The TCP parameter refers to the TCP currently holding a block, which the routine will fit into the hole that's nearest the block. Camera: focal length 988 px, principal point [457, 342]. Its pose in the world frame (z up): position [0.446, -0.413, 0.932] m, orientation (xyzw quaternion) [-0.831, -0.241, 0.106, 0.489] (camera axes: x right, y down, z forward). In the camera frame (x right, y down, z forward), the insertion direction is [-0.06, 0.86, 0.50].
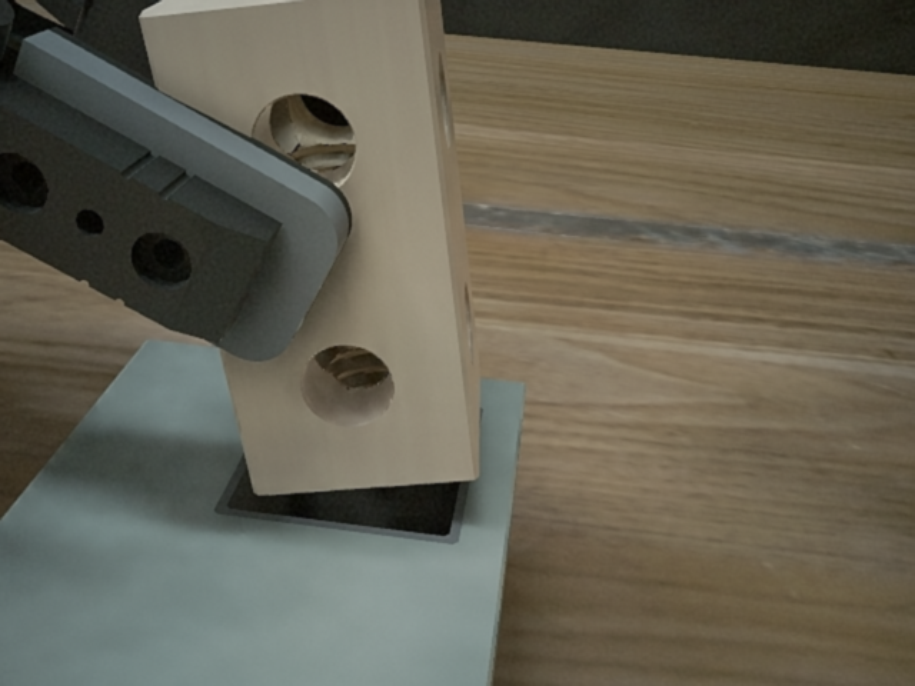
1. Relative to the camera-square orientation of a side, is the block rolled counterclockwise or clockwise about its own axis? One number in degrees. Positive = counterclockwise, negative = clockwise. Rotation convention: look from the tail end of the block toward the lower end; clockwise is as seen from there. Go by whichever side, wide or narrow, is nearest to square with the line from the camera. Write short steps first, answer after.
Across its lower end, its midline runs from [275, 437] to [480, 421]
Square to the camera, that would run from [273, 447] to [478, 411]
So it's rolled about 11° clockwise
Answer: -11
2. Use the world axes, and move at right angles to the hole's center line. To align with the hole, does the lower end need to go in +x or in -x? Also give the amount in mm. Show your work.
Move right ≈ -2.4 mm, along [0.83, 0.56, 0.00]
Move away from the camera ≈ 0.9 mm, along [-0.56, 0.83, 0.00]
x: -2.4 × 0.83 + 0.9 × -0.56 = -2.5 mm
Answer: -x, 2.5 mm
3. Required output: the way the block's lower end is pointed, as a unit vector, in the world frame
[0.17, 0.04, -0.99]
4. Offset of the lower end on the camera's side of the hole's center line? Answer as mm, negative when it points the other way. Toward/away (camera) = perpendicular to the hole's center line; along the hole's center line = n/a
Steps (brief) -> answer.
Lower end at [376, 429], hole at [360, 455]
Gap along the axis ≈ 5.3 mm
Pushed straight in, it lands at [376, 459]
Its miss has a component of 3.8 px towards the camera
Scale that way ≈ 4.11 px/mm
Offset = 3.8 / 4.11 = 0.9 mm
Answer: 0.9
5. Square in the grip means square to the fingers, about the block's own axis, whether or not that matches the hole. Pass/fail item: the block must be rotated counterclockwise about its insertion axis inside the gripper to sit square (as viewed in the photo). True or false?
False
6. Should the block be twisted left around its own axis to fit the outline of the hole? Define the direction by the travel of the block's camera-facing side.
Yes
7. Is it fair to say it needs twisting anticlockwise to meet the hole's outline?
No
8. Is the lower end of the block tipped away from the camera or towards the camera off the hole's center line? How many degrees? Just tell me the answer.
Towards, 4 degrees
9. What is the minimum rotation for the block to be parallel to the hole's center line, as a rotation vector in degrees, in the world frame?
[-2, 10, 0]
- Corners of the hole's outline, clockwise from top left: [286, 388], [474, 410], [449, 537], [225, 508]
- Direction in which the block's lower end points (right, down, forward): [0.10, 0.89, 0.45]
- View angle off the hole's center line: 53 degrees
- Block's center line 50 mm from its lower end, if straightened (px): [384, 82]
